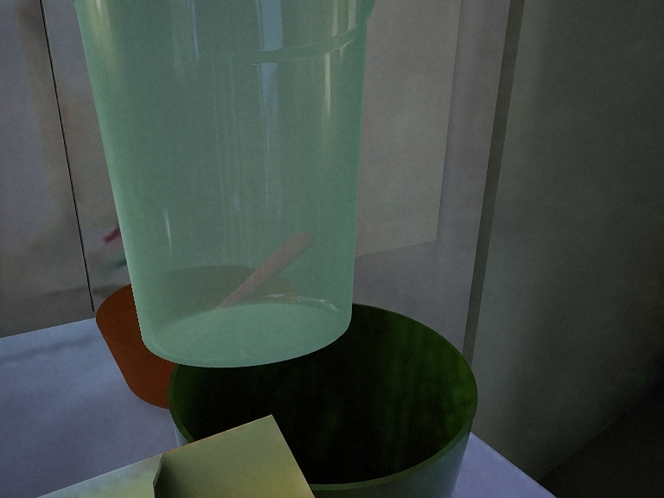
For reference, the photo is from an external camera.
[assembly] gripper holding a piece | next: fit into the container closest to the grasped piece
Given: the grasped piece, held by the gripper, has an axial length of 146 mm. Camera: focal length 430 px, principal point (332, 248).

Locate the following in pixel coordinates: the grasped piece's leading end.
(251, 328)
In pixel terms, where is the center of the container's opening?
(323, 365)
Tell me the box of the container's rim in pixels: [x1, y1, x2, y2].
[173, 303, 472, 484]
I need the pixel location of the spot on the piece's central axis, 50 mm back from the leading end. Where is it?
(238, 136)
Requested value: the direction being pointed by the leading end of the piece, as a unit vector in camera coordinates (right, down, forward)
[0.03, 0.99, 0.15]
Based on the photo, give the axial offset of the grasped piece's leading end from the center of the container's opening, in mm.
8.1 mm
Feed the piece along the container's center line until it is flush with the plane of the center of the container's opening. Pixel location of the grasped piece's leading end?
(252, 355)
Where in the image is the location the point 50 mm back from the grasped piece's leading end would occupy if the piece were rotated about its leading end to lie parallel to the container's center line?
(243, 135)
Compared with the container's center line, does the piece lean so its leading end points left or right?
right
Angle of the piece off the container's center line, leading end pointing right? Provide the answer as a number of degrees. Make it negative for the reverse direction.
+2
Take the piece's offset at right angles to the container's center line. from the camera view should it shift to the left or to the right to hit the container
to the right
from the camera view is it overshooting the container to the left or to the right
to the left
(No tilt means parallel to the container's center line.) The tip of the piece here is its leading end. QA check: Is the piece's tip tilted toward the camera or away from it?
The tip is tilted 10° toward the camera.
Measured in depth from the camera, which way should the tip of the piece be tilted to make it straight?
Away from the camera
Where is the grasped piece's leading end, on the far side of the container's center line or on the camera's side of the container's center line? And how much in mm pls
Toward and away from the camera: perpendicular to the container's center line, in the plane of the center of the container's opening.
far side, 6.3 mm
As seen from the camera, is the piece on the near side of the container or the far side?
far
